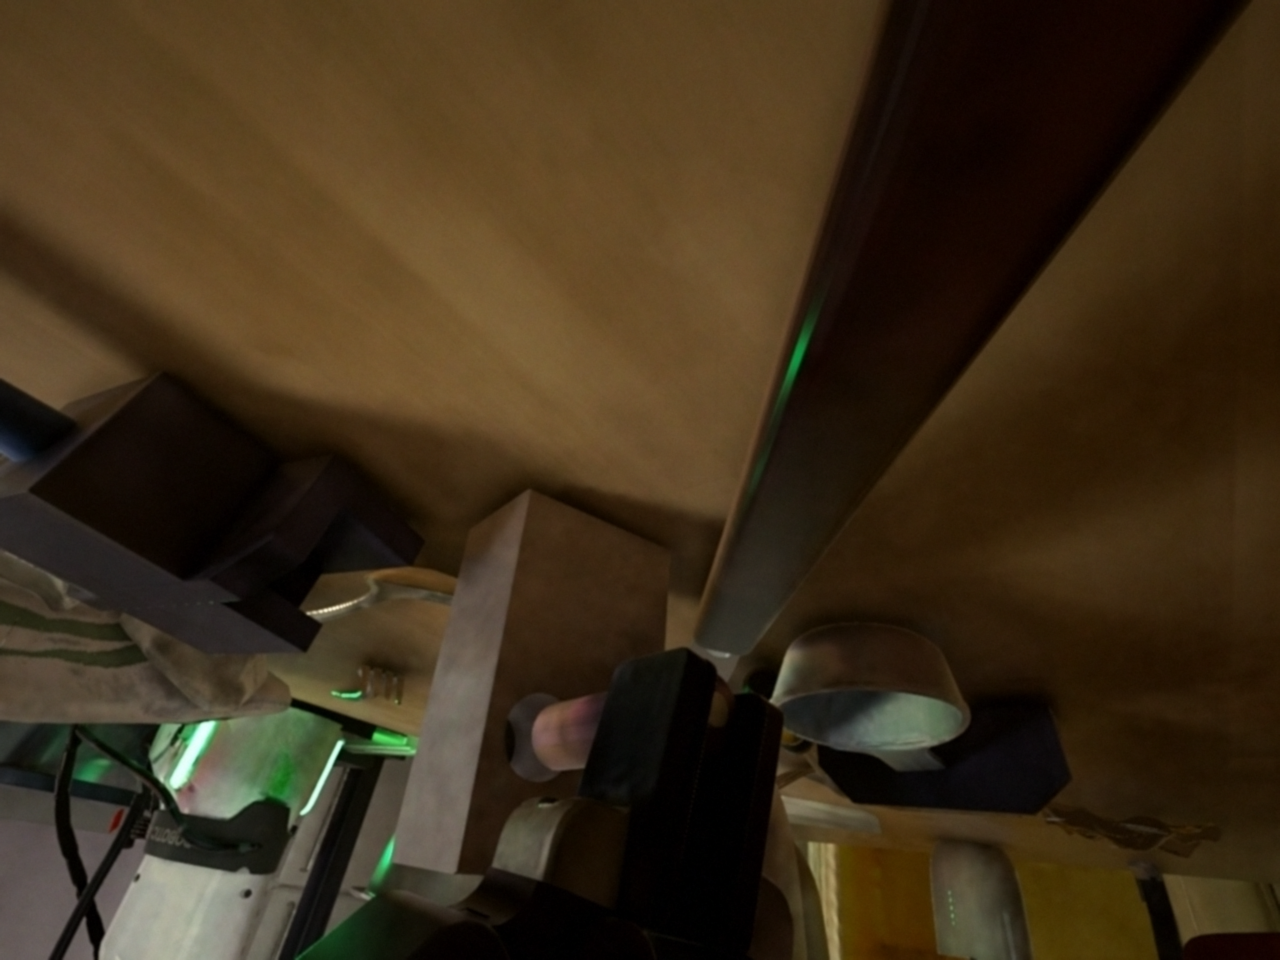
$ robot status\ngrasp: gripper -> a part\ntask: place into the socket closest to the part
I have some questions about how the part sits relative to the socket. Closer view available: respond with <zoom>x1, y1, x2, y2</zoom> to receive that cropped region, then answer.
<zoom>460, 670, 620, 830</zoom>
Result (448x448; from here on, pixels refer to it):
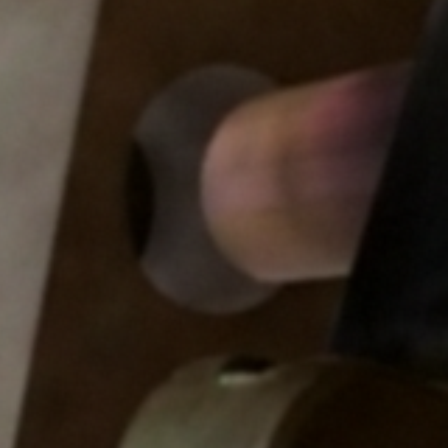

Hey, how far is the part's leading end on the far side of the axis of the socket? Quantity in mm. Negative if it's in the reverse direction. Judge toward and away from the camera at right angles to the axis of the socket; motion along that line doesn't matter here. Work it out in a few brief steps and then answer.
Leading end at (272, 185), socket at (224, 185)
Gap along the axis ≈ 11.1 mm
Pushed straight in, it lands at (203, 195)
Its miss has a component of 22.3 px nearer to the camera
Scale that way ≈ 10.08 px/mm
Offset = 22.3 / 10.08 = 2.2 mm
So: -2.2

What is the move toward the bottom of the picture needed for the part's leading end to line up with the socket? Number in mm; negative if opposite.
-0.5

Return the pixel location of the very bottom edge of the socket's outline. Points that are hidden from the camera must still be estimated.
(232, 313)

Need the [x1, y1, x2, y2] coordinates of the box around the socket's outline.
[121, 65, 320, 313]

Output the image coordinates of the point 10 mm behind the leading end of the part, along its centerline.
(342, 173)

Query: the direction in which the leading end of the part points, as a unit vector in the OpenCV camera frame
[-0.64, 0.38, 0.67]

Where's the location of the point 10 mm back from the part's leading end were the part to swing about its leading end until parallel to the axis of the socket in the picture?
(342, 176)
